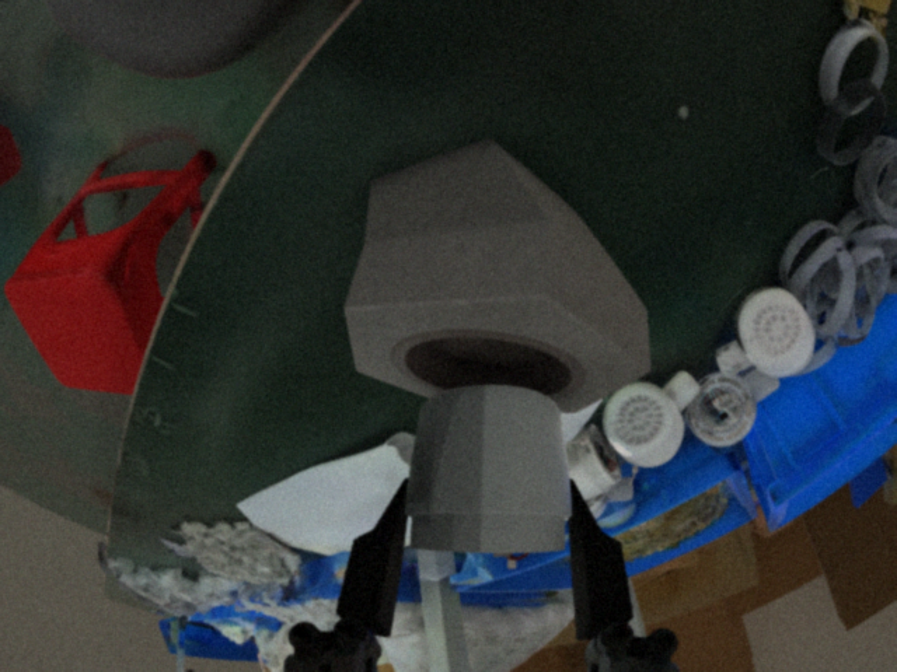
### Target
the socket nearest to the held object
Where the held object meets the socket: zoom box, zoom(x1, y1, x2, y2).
zoom(270, 230, 710, 670)
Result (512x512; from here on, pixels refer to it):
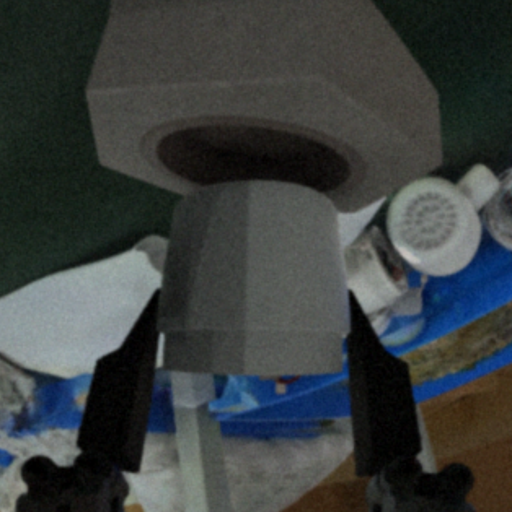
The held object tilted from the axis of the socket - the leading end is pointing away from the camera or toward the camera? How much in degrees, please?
Away, 4°
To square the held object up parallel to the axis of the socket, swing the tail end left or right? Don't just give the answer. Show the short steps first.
Leading end at (255, 206)
50 mm back along its center line: (252, 356)
If it were straight, that would be at (234, 355)
The difference has a component of 17.7 px right
At about 3.22 px/mm, that's 17.7 / 3.22 = 5.5 mm
Its tail end leans asin(5.5 / 50) = 6° that way, so its leading end points left
=> Left
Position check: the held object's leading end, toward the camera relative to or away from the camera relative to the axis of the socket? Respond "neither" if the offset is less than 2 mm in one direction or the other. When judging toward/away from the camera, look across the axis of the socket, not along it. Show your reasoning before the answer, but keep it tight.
Leading end at (255, 206), socket at (252, 167)
Gap along the axis ≈ 5.6 mm
Pushed straight in, it lands at (257, 190)
Its miss has a component of 22.3 px away from the camera
Scale that way ≈ 1.0 px/mm
Offset = 22.3 / 1.0 = 22.3 mm
=> Away
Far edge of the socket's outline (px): (249, 195)
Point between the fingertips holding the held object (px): (254, 292)
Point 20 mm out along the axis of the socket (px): (243, 233)
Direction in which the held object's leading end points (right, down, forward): [0.05, -0.87, 0.49]
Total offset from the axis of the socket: 22.5 mm
